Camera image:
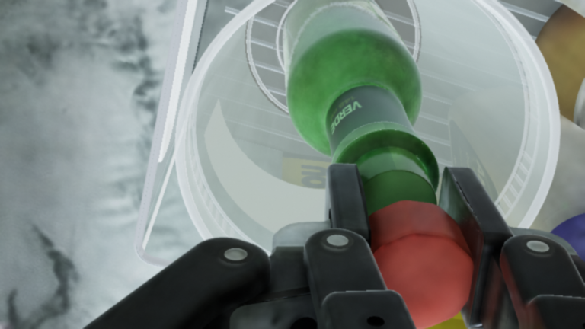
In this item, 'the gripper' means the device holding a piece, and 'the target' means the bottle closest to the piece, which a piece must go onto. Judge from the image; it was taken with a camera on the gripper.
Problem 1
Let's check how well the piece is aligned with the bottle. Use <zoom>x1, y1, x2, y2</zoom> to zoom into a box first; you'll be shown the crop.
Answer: <zoom>270, 119, 480, 329</zoom>
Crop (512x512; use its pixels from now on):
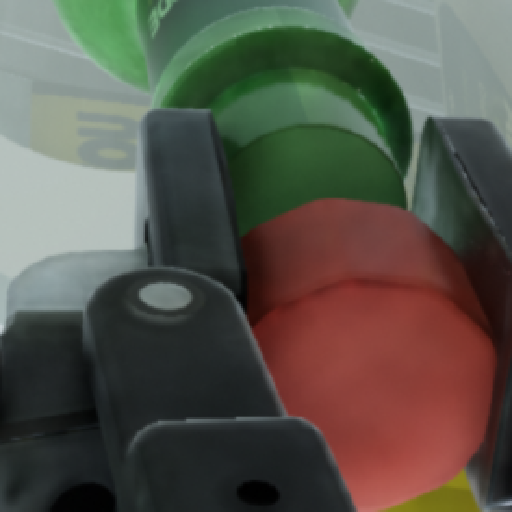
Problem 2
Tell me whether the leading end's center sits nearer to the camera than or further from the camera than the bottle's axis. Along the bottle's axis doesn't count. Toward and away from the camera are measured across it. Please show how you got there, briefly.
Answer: Leading end at (335,312), bottle at (304,219)
Gap along the axis ≈ 14.2 mm
Pushed straight on, it lands at (310,236)
Its miss has a component of 18.4 px further from the camera
Scale that way ≈ 8.87 px/mm
Offset = 18.4 / 8.87 = 2.1 mm
Answer: further
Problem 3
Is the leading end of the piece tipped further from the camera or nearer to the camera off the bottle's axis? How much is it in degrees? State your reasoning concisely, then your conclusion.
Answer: If it were straight, the piece would be seen about 33° from end-on
It's seen about 32° from end-on
Its back end leans 33 - 32 = 1° nearer to the camera, so its leading end points further from the camera
Answer: further, 1°
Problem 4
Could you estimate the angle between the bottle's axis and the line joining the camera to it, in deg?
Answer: 30°
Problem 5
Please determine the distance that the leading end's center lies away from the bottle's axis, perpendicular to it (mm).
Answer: 2.1 mm
